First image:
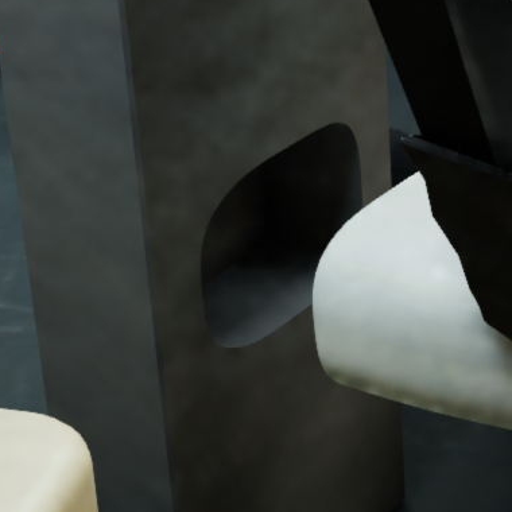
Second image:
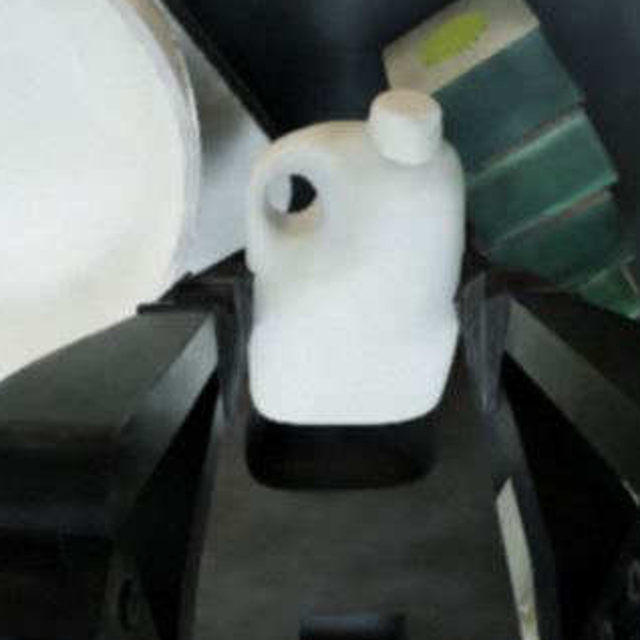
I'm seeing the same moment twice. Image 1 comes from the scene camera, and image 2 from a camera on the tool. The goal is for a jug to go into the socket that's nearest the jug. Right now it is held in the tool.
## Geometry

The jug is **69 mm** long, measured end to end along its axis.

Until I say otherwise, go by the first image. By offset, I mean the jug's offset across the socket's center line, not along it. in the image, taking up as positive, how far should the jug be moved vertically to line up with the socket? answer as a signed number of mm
+1.6 mm

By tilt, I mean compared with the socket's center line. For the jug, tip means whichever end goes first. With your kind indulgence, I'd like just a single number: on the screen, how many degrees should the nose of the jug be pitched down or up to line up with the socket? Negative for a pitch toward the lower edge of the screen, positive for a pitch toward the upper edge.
+2°

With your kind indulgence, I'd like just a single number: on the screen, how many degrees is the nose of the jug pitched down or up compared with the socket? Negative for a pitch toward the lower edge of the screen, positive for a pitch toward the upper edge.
-2°

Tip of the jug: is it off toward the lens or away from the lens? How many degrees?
Away from the lens, 2°

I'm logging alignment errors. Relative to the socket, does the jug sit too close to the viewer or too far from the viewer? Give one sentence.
It sits too far from the viewer.

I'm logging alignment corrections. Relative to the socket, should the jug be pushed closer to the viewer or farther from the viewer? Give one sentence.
It should be pushed closer to the viewer.

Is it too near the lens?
No
